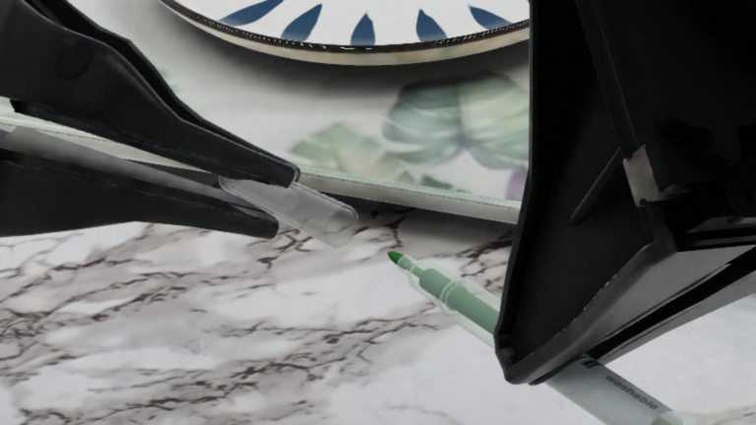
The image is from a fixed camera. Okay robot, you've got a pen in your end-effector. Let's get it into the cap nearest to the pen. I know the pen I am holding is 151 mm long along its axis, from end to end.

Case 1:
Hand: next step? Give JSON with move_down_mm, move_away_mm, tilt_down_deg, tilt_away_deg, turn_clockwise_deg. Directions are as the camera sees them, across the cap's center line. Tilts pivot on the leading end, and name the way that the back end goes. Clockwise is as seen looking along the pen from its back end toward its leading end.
{"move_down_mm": -0.5, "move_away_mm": 0.2, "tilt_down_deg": -5, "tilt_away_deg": 7, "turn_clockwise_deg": 0}

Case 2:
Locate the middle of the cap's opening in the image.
(341, 227)

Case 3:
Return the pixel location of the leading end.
(388, 252)

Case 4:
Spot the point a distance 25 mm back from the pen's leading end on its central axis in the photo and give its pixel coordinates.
(451, 294)

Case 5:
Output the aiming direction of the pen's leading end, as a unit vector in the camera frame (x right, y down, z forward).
[-0.55, -0.35, 0.76]

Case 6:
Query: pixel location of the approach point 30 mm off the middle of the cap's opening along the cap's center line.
(429, 270)

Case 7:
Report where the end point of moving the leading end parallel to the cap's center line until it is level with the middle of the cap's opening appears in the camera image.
(340, 228)

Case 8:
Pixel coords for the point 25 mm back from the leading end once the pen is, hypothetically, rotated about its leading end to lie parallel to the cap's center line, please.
(464, 290)

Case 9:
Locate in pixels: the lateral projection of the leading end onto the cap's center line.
(389, 250)
